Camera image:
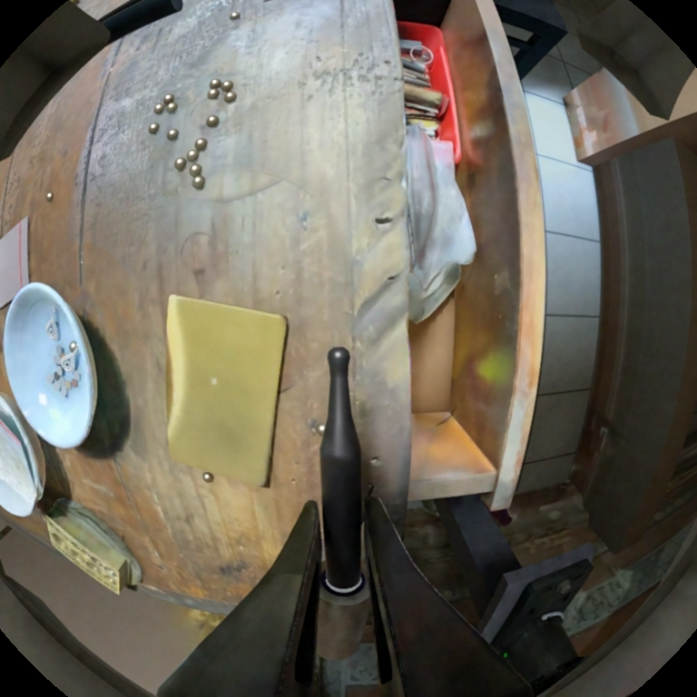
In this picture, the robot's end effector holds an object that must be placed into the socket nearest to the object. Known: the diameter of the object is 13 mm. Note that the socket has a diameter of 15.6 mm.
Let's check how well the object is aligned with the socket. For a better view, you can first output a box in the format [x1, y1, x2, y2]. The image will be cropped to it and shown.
[250, 500, 400, 650]
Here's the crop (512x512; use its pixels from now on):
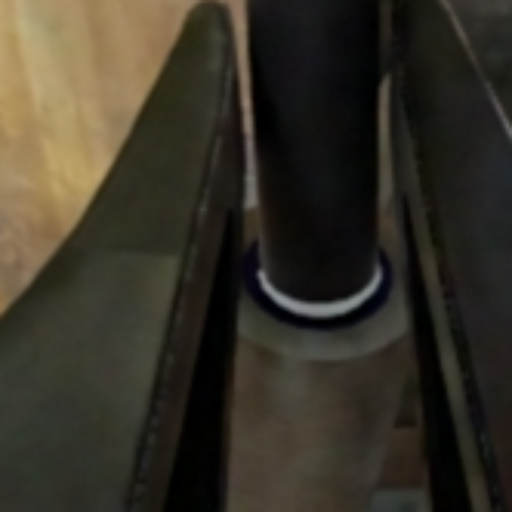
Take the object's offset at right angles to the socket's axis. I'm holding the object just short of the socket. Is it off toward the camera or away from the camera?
It's off toward the camera.
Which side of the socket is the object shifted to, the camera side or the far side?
The camera side, 3.0 mm.
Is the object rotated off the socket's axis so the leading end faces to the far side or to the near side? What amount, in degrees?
7° to the near side
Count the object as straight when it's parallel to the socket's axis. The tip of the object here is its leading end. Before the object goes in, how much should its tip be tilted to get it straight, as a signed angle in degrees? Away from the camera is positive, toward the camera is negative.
+7°
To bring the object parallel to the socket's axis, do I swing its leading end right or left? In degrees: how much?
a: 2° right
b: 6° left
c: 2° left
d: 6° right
b
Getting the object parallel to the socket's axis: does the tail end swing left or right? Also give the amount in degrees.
6° right
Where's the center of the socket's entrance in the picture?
[318, 272]
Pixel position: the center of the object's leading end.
[320, 285]
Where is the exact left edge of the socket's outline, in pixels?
[249, 263]
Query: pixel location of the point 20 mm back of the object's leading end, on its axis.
[316, 159]
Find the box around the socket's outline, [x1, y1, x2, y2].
[249, 222, 386, 325]
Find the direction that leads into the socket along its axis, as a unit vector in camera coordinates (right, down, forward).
[-0.08, 0.98, 0.19]
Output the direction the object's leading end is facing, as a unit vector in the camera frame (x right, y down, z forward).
[0.01, 1.00, 0.06]
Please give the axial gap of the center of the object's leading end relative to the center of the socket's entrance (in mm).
1.6
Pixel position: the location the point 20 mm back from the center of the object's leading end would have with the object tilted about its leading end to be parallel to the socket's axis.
[335, 177]
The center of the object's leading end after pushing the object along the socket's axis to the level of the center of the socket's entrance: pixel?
[319, 292]
